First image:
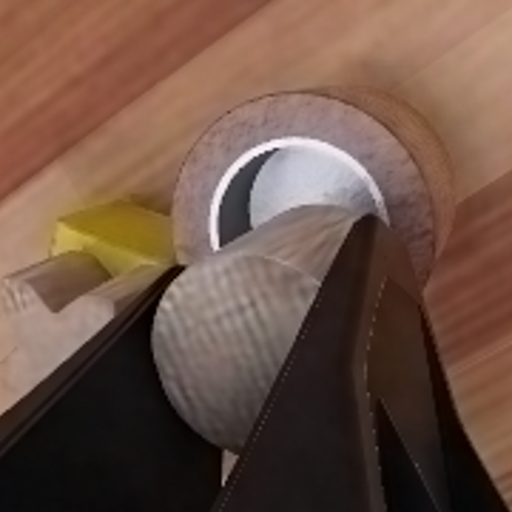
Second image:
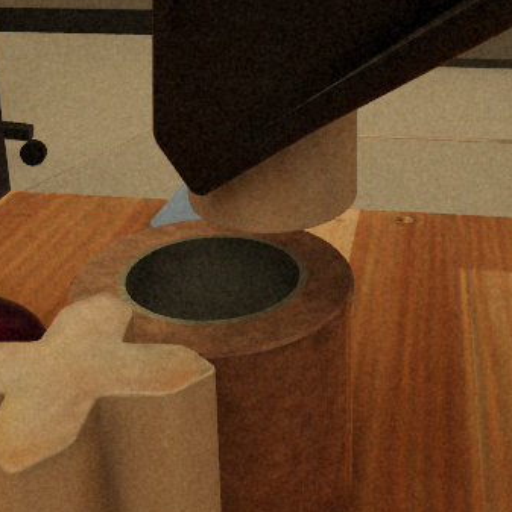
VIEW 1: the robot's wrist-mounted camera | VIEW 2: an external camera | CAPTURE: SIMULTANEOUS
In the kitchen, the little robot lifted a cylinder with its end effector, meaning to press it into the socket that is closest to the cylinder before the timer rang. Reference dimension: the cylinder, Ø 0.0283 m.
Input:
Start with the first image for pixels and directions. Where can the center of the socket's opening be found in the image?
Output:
(296, 230)
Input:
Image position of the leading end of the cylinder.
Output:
(325, 291)
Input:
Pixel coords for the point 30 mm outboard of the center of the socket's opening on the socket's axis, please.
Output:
(237, 273)
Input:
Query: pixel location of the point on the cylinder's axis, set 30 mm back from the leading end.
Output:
(251, 362)
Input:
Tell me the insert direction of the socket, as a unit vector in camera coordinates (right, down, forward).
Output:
[0.35, -0.03, 0.94]
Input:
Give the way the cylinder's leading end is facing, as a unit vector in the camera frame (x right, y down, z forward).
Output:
[0.41, -0.07, 0.91]
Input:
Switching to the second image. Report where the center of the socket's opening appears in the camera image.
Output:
(213, 274)
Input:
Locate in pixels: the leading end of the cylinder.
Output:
(272, 193)
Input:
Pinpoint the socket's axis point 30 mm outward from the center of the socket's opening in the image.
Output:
(205, 107)
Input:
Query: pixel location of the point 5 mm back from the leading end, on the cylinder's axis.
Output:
(271, 166)
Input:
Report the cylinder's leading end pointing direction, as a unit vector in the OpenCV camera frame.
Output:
[0.03, 0.93, 0.36]
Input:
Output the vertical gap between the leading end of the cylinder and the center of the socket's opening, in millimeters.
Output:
14.1 mm
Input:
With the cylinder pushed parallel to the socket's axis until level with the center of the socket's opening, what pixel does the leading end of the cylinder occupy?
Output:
(274, 268)
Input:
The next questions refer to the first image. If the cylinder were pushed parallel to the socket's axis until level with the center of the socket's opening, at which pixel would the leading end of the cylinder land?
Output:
(345, 269)
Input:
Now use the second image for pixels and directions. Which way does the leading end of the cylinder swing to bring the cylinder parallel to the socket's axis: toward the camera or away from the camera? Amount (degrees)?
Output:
toward, 4°
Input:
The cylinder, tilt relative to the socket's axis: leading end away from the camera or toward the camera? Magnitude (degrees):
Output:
away, 4°
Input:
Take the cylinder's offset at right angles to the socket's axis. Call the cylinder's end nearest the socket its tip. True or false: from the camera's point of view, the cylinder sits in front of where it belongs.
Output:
False
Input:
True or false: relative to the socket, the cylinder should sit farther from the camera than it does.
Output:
False
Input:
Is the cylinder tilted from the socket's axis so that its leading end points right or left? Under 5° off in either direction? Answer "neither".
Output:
neither
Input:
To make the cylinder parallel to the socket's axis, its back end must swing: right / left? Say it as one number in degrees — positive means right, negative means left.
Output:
+1
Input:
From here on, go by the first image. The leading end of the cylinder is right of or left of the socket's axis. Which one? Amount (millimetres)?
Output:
right, 8.7 mm
